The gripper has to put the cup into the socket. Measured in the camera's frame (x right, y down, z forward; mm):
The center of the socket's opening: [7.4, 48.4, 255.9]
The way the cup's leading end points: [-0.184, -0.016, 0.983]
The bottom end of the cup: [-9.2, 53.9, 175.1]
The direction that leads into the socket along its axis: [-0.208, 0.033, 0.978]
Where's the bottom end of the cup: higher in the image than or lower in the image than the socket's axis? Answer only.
lower

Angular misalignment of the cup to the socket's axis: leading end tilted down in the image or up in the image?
up

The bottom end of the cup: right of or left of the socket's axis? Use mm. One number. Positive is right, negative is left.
-33

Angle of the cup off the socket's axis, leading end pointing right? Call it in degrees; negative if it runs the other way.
1
